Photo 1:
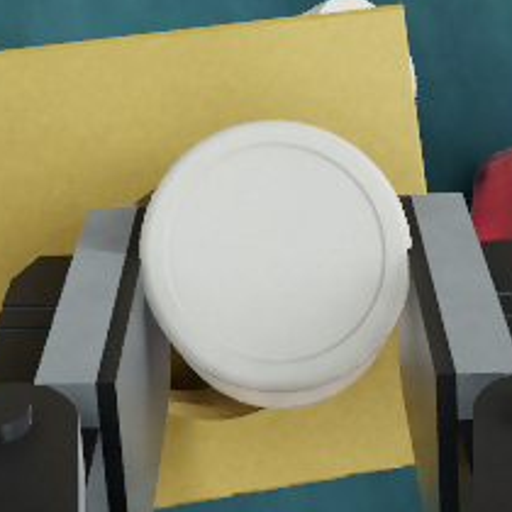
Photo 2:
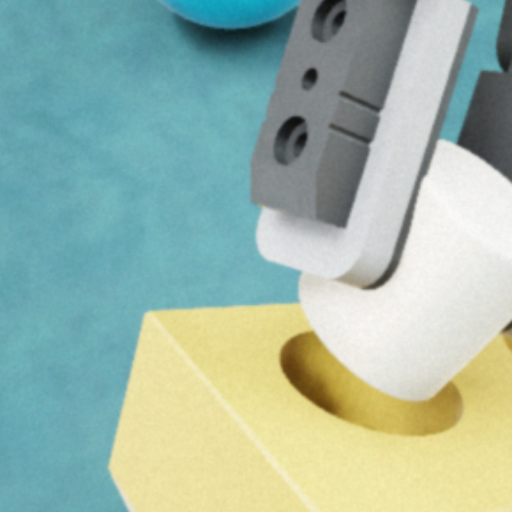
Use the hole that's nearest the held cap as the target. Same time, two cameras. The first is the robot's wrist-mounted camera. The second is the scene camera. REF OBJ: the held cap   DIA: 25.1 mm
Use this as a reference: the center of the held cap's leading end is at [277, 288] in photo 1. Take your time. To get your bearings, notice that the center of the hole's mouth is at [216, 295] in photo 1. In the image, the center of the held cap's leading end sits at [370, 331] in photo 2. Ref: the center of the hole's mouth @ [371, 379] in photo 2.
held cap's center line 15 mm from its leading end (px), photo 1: [275, 268]
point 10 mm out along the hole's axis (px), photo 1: [236, 309]
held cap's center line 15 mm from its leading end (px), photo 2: [438, 259]
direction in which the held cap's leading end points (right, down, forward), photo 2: [-0.56, 0.68, 0.47]
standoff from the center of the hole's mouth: 9 mm
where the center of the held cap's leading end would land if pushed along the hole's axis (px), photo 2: [351, 387]
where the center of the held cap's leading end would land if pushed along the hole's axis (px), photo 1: [255, 276]
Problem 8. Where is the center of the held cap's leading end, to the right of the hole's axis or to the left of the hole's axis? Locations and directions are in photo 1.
right
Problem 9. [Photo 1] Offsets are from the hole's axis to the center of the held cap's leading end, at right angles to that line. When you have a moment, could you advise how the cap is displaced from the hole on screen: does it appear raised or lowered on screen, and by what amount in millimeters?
Raised, 2 mm
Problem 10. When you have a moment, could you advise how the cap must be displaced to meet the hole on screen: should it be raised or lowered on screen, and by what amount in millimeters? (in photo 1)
Lowered, 2 mm
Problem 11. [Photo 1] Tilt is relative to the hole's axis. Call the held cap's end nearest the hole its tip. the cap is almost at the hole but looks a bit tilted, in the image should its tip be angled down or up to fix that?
its tip should be angled up.
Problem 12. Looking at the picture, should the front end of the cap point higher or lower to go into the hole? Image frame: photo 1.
higher
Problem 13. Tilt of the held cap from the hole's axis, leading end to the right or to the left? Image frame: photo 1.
right
